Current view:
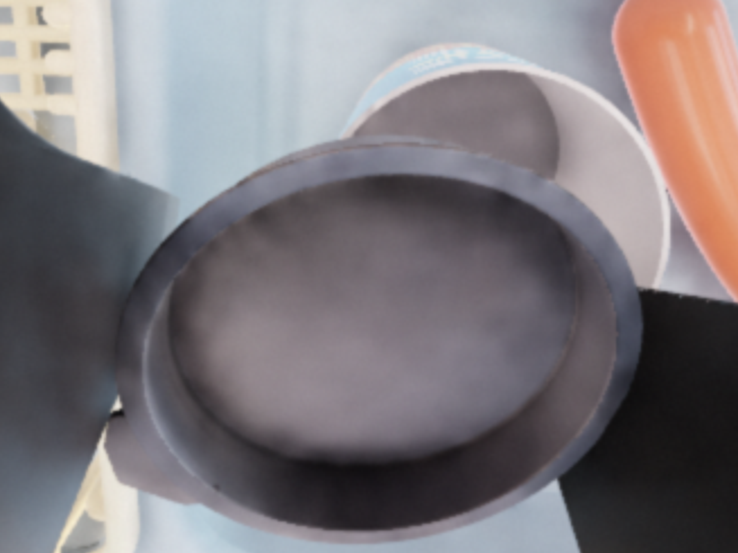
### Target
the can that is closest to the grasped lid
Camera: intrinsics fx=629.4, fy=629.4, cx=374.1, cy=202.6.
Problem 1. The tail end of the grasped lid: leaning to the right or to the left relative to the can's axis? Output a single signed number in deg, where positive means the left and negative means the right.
-6
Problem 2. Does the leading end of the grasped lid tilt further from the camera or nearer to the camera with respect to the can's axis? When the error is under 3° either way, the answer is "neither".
Nearer
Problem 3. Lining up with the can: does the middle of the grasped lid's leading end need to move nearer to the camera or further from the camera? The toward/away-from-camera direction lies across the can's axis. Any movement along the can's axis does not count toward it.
Nearer
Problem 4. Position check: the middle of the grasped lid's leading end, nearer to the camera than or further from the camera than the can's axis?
Further
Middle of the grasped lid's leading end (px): (377, 324)
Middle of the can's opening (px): (485, 246)
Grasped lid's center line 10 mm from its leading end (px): (384, 375)
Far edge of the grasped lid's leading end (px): (395, 460)
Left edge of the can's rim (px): (313, 262)
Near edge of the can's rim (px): (471, 69)
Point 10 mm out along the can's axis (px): (492, 268)
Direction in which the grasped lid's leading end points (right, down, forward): [-0.08, -0.49, 0.87]
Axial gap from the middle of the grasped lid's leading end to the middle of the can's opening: 20.9 mm
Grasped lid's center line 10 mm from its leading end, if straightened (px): (374, 360)
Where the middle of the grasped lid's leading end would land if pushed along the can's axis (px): (383, 269)
